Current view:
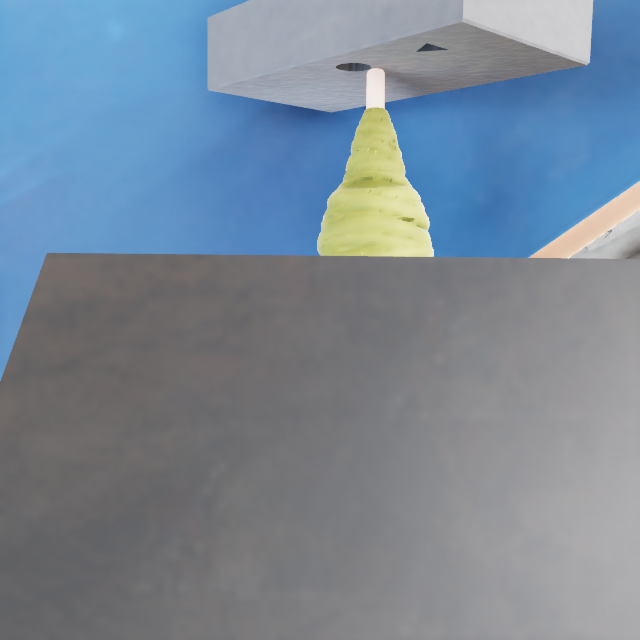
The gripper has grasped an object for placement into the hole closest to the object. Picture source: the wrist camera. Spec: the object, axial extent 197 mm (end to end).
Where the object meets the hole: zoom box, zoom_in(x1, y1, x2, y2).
zoom_in(280, 20, 460, 200)
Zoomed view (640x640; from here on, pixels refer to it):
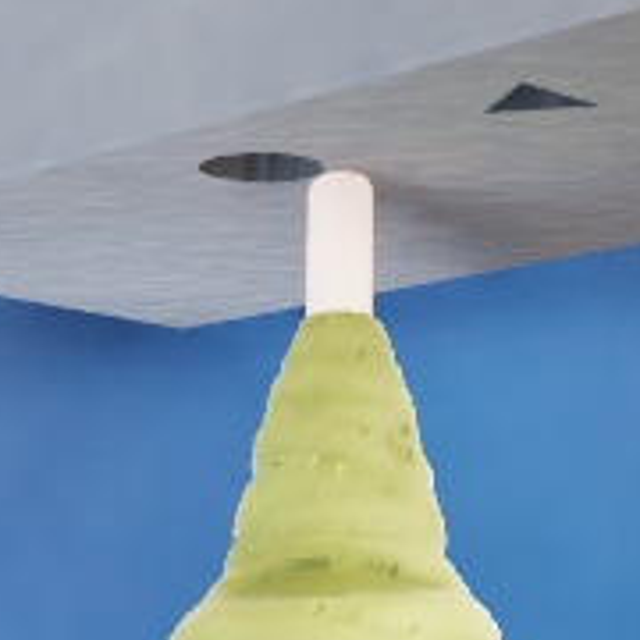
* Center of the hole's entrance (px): (261, 167)
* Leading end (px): (340, 181)
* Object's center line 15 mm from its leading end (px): (338, 398)
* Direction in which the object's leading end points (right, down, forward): [0.02, -1.00, 0.07]
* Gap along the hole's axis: 0.5 mm
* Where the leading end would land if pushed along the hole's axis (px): (340, 174)
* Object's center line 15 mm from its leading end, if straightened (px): (334, 408)
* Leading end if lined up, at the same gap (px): (261, 175)

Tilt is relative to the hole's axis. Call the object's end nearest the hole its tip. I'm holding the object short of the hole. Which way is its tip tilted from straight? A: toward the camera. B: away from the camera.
B

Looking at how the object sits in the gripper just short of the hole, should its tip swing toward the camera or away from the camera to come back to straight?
Its tip should swing 10° toward the camera.

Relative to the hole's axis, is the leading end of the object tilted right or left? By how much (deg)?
1 degree left

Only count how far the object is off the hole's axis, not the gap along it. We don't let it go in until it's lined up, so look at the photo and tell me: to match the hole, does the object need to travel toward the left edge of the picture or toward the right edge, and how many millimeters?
Toward the left edge, 5.3 mm

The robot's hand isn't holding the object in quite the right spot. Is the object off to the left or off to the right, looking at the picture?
It's off to the right.
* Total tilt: 10 degrees
